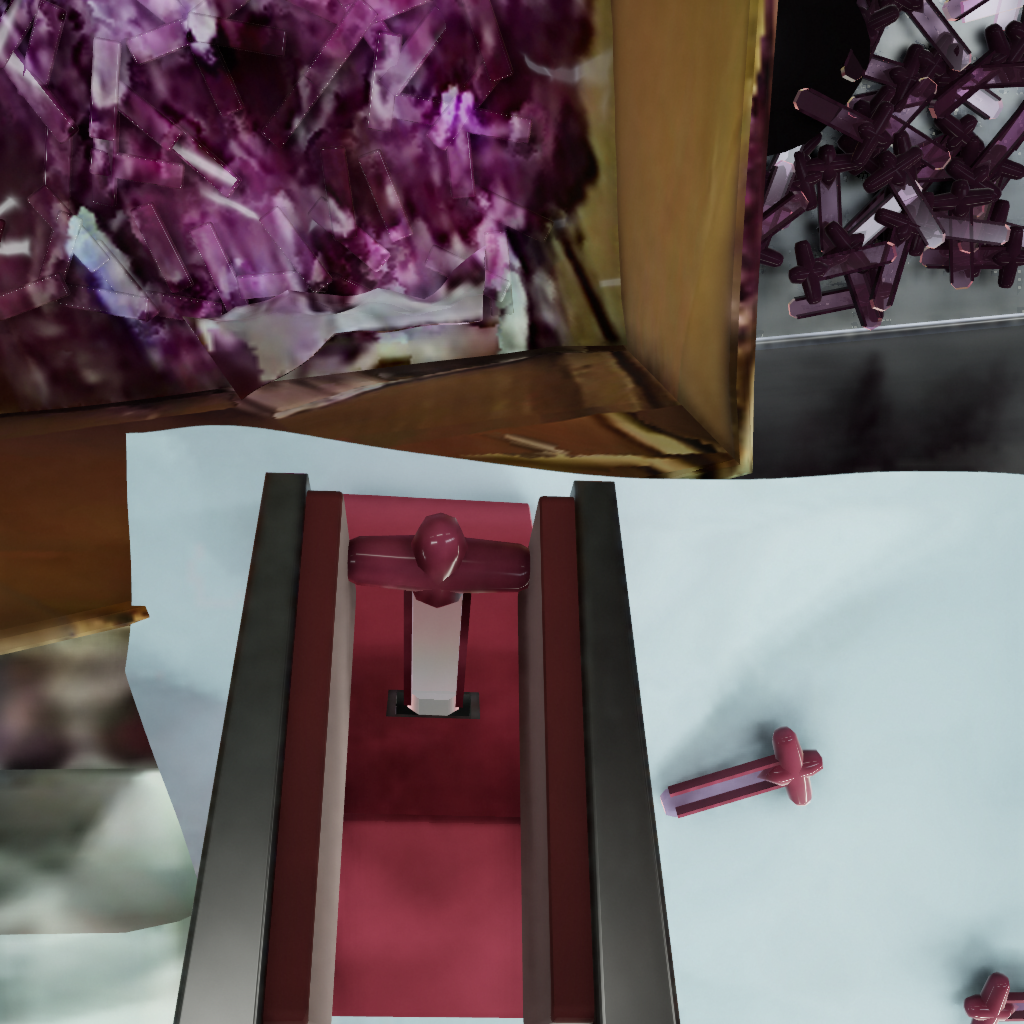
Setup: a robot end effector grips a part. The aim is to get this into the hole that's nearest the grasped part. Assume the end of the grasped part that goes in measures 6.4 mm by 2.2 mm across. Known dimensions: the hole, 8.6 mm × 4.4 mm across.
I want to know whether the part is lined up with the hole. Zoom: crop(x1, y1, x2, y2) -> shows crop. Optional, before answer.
crop(260, 470, 630, 840)
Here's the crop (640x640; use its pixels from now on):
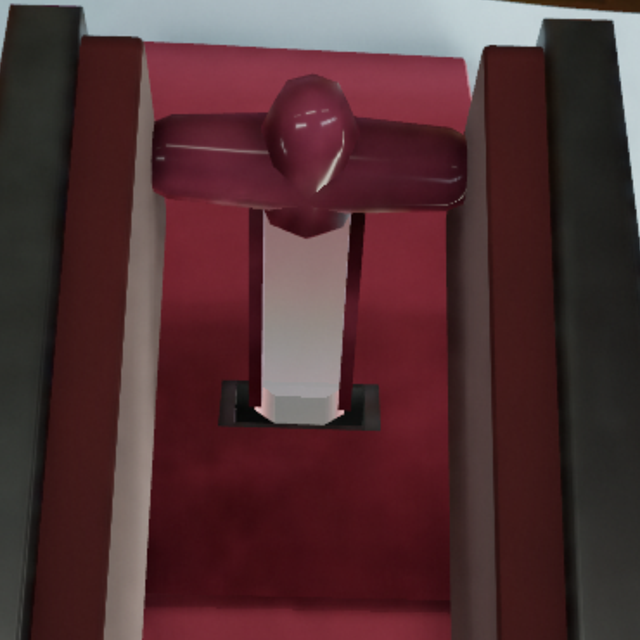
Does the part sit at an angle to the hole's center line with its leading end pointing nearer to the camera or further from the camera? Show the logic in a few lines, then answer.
If it were straight, the part would be seen about 56° from end-on
It's seen about 31° from end-on
Its rear end leans 56 - 31 = 25° nearer to the camera, so its leading end points further from the camera
So: Further
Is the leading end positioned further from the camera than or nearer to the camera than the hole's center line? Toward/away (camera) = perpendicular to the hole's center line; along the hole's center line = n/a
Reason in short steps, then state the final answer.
Leading end at (299, 410), hole at (300, 405)
Gap along the axis ≈ 1.7 mm
Pushed straight in, it lands at (298, 433)
Its miss has a component of 28.1 px nearer to the camera
Scale that way ≈ 8.84 px/mm
Offset = 28.1 / 8.84 = 3.2 mm
So: Nearer
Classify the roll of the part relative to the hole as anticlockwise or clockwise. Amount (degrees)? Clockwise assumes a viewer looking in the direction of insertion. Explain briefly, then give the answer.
Across its leading end, its midline runs from (256, 408) to (343, 412)
Matched to the hole, that would run from (256, 409) to (343, 411)
So it's rolled about 1° clockwise
So: 1° clockwise
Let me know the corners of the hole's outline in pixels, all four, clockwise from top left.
(236, 384), (364, 388), (365, 426), (233, 422)
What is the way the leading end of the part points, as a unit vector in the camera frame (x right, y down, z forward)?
[-0.07, 0.66, 0.75]
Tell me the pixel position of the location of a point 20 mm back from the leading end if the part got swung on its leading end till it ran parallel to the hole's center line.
(313, 130)
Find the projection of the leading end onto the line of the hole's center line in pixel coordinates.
(301, 382)
